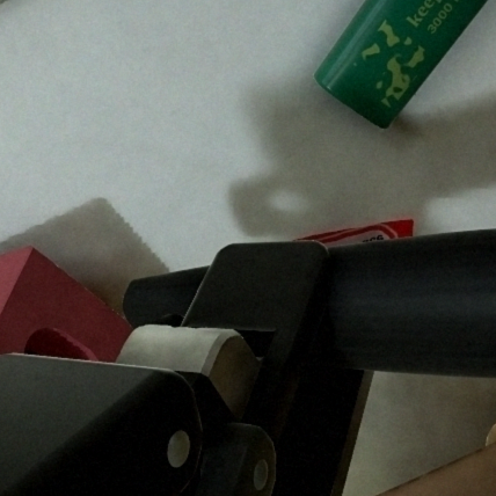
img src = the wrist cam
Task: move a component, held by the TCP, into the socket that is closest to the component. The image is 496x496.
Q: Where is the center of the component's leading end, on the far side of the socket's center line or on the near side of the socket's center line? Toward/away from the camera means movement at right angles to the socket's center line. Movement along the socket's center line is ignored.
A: Far side
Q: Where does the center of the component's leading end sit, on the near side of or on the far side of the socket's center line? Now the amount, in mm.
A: Far side, 1.5 mm
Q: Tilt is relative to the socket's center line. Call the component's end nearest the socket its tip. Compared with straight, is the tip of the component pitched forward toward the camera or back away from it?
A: The tip is pitched forward toward the camera.
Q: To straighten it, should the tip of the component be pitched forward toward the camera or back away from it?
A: The tip should be pitched back away from the camera.
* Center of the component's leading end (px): (142, 313)
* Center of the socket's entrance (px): (65, 367)
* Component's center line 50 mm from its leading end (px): (359, 308)
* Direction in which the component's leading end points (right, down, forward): [-0.85, 0.03, 0.53]
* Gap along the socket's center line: 27.3 mm
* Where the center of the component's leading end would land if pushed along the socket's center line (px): (65, 326)
